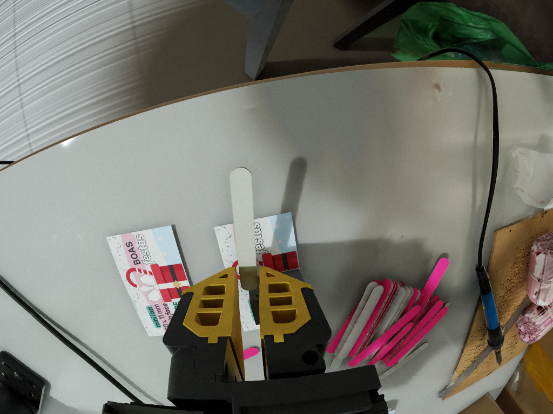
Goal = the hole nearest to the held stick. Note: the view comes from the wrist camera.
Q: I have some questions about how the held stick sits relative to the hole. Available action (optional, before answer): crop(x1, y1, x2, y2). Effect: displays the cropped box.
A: crop(200, 230, 300, 330)
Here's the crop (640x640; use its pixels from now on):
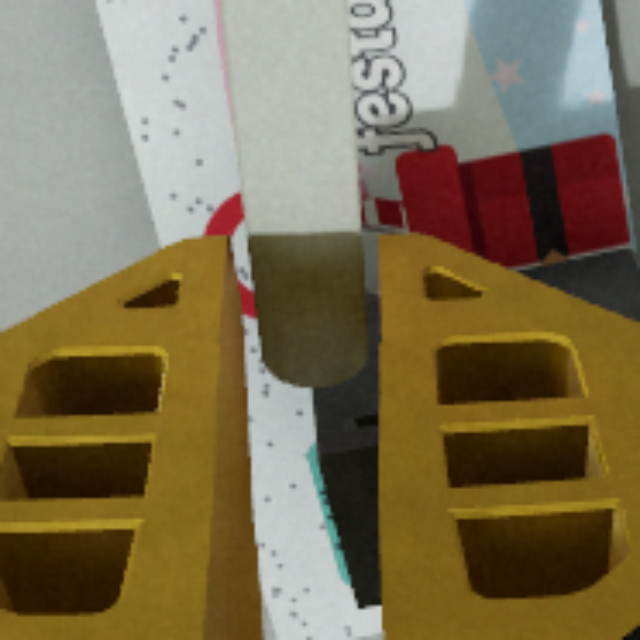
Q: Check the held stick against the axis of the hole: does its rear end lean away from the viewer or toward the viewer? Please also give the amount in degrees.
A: Toward, 16 deg
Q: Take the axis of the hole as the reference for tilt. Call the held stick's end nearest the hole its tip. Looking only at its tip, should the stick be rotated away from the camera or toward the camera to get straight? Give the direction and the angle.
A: Toward the camera, 16°
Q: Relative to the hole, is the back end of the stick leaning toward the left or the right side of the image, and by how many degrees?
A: Toward the right side, 6 degrees
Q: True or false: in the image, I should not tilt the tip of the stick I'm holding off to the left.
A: True
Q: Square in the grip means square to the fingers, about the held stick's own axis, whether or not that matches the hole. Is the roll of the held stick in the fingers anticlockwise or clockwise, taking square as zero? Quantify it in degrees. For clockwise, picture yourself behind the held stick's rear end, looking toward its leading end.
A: Anticlockwise, 2 deg
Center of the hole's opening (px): [409, 412]
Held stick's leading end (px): [318, 384]
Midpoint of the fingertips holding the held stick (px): [310, 285]
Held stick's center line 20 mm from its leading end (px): [304, 238]
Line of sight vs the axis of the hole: 55 deg
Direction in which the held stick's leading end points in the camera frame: [0.00, 0.84, 0.55]
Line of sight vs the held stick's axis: 40 deg
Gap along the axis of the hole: 5.4 mm
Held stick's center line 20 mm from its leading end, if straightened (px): [274, 205]
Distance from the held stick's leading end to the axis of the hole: 7.9 mm
